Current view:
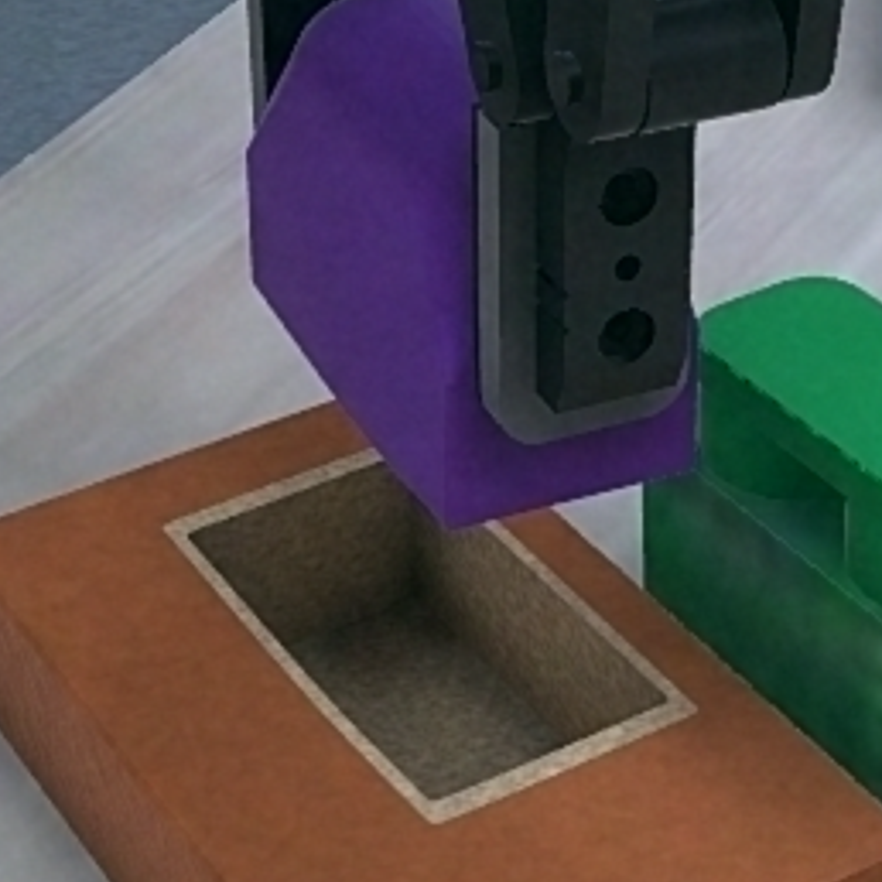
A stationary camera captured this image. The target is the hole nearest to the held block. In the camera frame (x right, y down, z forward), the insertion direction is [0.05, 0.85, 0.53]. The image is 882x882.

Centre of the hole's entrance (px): [415, 614]
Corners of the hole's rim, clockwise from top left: [180, 533], [406, 451], [673, 702], [425, 806]
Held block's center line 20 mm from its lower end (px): [459, 227]
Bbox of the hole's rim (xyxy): [180, 451, 673, 806]
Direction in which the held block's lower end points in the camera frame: [-0.01, 0.86, 0.51]
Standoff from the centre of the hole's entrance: 31.6 mm
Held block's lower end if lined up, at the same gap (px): [396, 396]
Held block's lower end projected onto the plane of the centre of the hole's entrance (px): [474, 594]
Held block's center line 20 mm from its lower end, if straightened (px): [448, 229]

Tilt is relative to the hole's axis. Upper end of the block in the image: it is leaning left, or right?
right

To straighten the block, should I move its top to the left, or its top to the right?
Top to the left

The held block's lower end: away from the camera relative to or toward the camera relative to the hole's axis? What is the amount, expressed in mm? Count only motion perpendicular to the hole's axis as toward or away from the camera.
3.1 mm away

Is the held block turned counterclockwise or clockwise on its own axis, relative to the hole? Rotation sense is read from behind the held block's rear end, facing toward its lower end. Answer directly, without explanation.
Clockwise

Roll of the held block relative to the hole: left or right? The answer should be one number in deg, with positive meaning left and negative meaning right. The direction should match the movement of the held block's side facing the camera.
+6

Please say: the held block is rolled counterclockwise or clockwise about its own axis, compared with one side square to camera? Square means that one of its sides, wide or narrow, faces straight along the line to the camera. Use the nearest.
Counterclockwise
